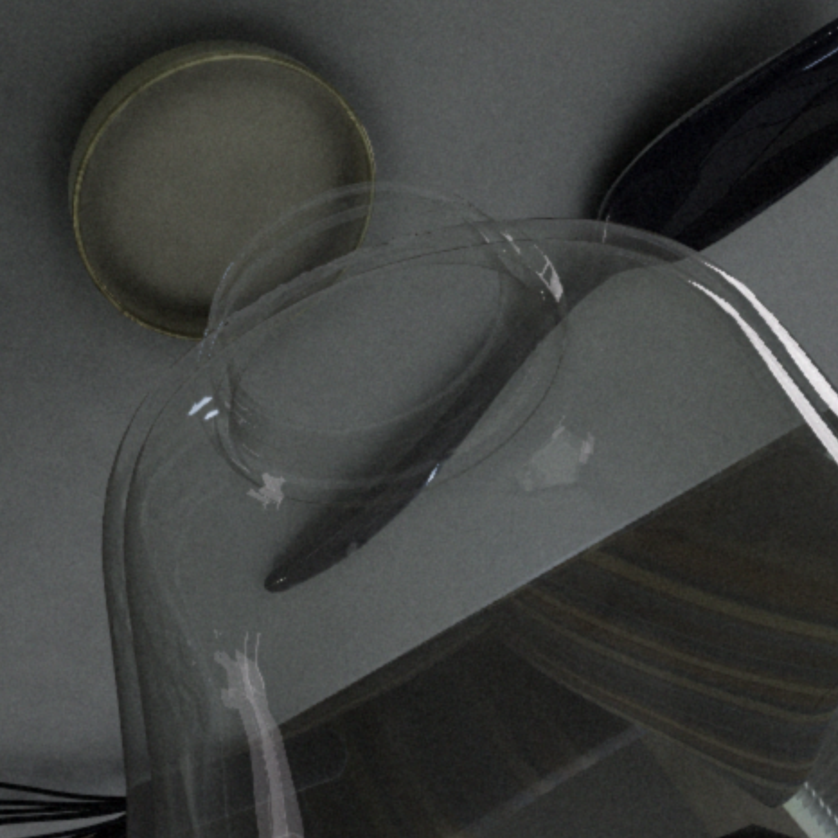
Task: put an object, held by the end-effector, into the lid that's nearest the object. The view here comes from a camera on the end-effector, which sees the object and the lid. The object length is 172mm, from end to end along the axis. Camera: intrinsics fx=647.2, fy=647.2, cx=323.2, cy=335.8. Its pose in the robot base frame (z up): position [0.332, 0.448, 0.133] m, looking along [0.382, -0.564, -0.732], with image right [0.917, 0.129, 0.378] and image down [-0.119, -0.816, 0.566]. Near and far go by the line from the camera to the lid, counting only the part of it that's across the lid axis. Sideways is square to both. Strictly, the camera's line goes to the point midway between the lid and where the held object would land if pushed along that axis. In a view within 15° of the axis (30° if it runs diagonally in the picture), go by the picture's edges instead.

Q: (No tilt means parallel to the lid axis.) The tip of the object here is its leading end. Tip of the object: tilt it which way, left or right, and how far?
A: 10° to the left
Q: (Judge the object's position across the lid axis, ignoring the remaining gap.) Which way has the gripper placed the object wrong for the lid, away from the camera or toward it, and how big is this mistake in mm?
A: Away from the camera, 14 mm.
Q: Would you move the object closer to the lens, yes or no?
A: Yes
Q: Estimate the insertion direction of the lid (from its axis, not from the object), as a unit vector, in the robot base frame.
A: [0.00, 0.00, -1.00]
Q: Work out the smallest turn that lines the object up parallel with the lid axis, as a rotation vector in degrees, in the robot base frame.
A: [-2, 10, 0]
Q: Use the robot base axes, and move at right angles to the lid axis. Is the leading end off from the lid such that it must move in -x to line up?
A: Yes
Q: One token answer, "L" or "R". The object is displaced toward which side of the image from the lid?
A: R
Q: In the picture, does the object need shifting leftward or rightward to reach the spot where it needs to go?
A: It needs shifting leftward.
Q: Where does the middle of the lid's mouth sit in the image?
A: [237, 216]
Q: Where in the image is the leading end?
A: [364, 323]
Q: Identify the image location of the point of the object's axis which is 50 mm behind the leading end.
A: [462, 554]
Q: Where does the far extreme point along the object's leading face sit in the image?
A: [421, 411]
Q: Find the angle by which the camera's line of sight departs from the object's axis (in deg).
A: 40°
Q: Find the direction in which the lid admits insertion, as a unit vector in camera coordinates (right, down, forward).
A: [-0.38, -0.57, 0.73]
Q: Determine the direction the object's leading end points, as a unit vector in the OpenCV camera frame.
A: [-0.20, -0.61, 0.77]
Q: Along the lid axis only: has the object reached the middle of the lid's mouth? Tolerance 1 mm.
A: No
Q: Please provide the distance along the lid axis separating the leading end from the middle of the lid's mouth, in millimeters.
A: 35 mm
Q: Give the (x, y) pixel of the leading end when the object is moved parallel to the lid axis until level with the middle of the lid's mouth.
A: [299, 239]
